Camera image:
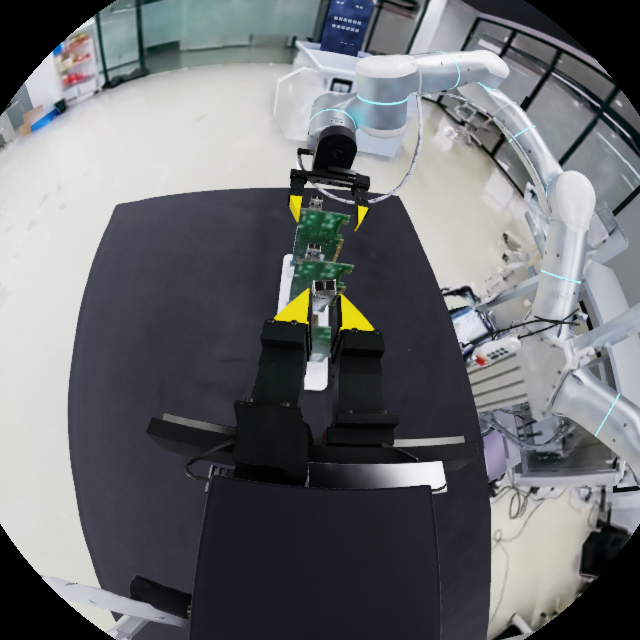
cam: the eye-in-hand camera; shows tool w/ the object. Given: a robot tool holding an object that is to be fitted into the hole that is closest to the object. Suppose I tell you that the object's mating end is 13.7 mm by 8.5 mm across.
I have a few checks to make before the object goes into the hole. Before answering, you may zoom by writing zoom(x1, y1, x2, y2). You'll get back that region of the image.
zoom(270, 240, 380, 350)
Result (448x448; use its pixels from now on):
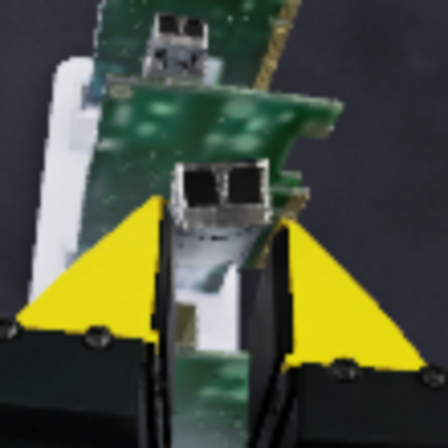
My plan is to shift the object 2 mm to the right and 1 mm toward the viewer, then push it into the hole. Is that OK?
Not yet. That move goes the wrong way. Tilt the object's top 20 degrees away from the viewer, pivoting on its lower end. Turn it 7 degrees clockwise, as seen from its top. Move the object 2 mm to the left and 1 mm toward the viewer. Then push it straight in.
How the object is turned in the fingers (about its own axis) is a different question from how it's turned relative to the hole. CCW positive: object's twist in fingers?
+10°
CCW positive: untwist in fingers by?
-10°
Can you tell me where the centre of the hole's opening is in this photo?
(166, 321)
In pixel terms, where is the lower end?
(203, 252)
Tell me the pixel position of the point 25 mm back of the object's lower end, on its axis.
(210, 229)
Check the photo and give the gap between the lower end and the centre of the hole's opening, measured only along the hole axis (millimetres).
34
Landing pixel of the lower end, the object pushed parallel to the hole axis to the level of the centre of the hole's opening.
(175, 321)
